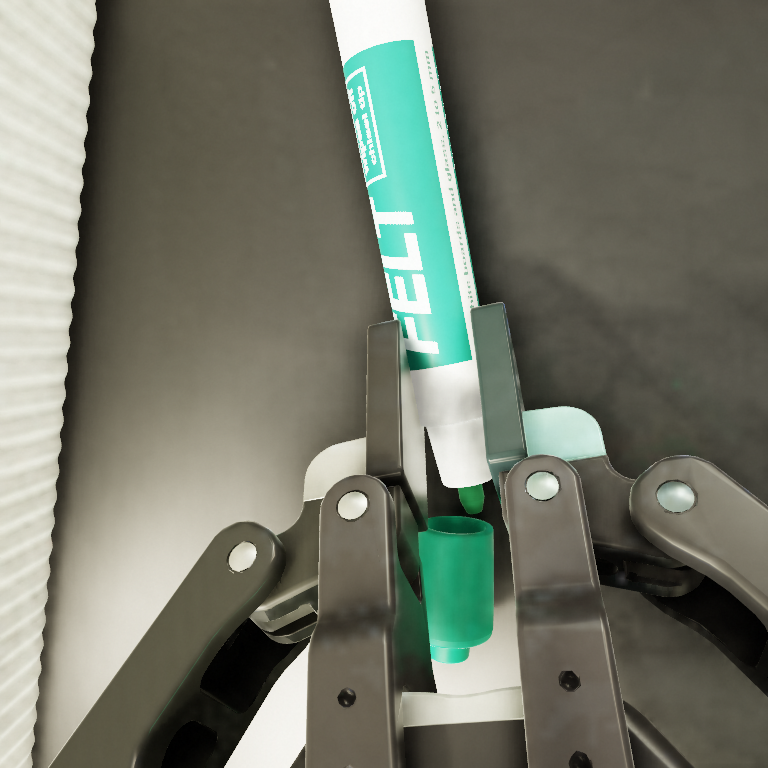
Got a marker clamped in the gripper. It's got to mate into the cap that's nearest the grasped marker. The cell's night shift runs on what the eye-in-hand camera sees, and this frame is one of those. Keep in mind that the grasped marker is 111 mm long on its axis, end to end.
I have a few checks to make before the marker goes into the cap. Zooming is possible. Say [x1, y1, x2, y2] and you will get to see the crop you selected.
[300, 350, 580, 630]
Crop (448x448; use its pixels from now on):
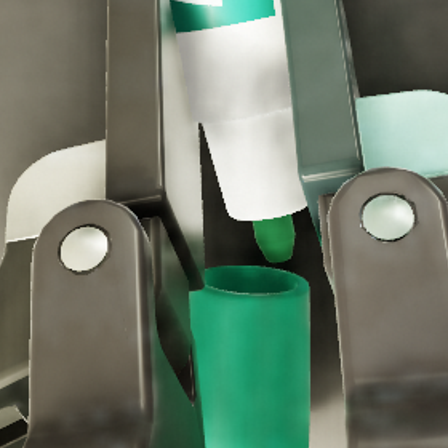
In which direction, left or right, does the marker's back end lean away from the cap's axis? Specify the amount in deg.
Left, 14°
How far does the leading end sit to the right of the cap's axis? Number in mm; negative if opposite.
4
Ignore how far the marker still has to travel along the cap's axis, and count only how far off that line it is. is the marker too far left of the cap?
no
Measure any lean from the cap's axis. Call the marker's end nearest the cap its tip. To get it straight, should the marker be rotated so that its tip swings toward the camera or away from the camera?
Toward the camera
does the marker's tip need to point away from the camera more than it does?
no
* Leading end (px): (279, 259)
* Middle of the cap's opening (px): (250, 280)
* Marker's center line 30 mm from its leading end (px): (237, 38)
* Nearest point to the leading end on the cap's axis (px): (251, 254)
